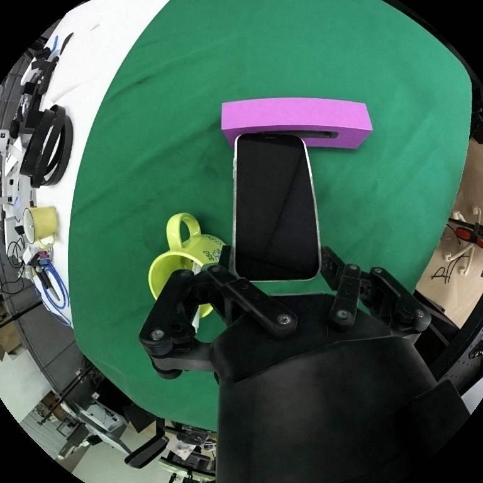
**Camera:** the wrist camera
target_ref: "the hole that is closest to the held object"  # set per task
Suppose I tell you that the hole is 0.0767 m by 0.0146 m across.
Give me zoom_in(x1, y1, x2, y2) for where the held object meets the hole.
zoom_in(130, 90, 390, 350)
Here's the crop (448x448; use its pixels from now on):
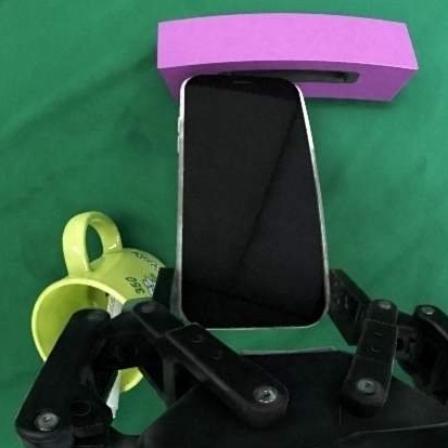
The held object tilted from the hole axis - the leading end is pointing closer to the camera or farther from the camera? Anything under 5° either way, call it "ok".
farther
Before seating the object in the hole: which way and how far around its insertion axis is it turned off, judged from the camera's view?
clockwise 9°
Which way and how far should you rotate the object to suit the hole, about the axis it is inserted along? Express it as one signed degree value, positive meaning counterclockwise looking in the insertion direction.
+9°
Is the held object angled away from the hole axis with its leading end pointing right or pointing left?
left
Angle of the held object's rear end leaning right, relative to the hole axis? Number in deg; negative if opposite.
2
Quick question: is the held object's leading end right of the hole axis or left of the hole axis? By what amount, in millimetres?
31 mm left
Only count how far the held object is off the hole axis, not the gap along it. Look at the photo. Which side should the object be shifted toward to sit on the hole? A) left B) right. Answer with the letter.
B
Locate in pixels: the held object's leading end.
(240, 80)
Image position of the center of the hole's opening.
(289, 75)
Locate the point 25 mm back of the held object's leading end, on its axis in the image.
(243, 110)
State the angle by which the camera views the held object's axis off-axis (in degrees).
47
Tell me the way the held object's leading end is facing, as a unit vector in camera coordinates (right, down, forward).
[0.01, -0.97, 0.23]
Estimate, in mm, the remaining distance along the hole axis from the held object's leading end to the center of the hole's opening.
2 mm
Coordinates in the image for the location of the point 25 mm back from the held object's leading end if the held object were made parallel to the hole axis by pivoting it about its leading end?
(243, 115)
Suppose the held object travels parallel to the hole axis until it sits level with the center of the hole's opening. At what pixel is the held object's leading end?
(240, 77)
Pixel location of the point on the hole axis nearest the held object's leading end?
(289, 78)
